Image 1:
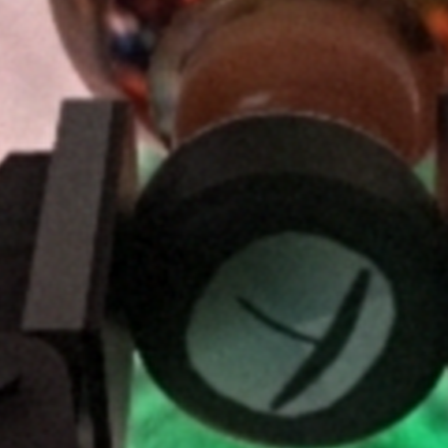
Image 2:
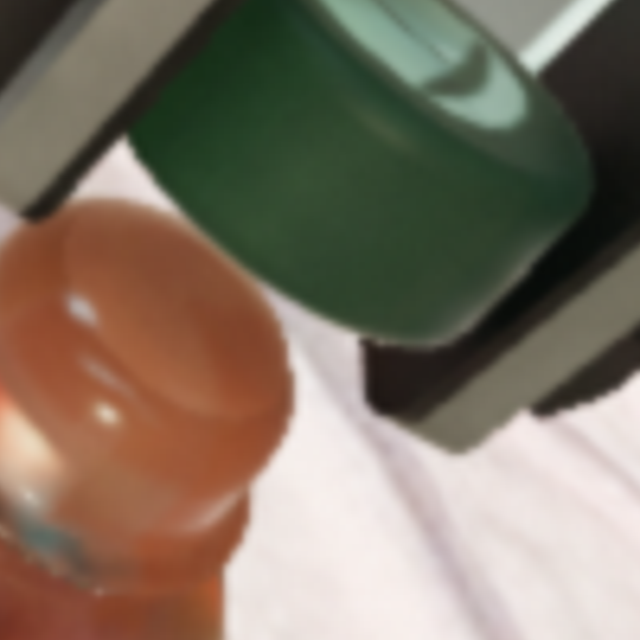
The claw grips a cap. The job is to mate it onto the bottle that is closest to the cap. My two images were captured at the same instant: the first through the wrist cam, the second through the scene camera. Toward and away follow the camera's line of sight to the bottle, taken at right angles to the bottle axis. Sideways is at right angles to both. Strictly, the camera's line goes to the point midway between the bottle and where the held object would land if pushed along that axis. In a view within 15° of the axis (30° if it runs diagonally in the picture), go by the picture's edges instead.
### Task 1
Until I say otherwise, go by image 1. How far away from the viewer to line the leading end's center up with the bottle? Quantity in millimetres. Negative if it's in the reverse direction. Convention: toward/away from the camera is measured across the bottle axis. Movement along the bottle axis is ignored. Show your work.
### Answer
Image 1: leading end at (288, 239), bottle at (294, 172)
Image 2: leading end at (275, 197), bottle at (186, 299)
Let g be the gap along the axis, d the offset away from image 1's camera, and s the offset to the right in image 1
s ≈ -0.5 mm
In image 1 it looks 6.6 mm out along the axis: 0.59 g + 0.81 d = 6.6
In image 2 it looks 9.3 mm out along the axis: 0.83 g - 0.5 d + 0.25 s = 9.3
Solving: g = 11.3 mm, d = -0.1 mm
=> 0.1
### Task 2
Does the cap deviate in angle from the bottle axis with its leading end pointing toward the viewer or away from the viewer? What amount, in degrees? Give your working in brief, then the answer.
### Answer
If it were straight, the cap would be seen about 38° from end-on
It's seen about 30° from end-on
Its back end leans 38 - 30 = 8° toward the viewer, so its leading end points away from the viewer
=> Away, 8°
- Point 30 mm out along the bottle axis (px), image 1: (290, 368)
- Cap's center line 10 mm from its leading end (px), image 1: (288, 293)
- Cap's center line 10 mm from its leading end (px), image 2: (365, 93)
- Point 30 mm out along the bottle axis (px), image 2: (456, 20)
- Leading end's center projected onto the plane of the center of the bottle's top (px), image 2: (181, 295)
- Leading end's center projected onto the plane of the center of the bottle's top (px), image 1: (289, 171)
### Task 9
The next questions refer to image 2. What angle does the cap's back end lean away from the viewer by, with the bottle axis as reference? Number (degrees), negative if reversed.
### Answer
8
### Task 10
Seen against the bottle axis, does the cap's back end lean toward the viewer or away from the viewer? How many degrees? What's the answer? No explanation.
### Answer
Away, 8°
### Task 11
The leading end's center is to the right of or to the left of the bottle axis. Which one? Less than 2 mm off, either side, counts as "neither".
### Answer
neither
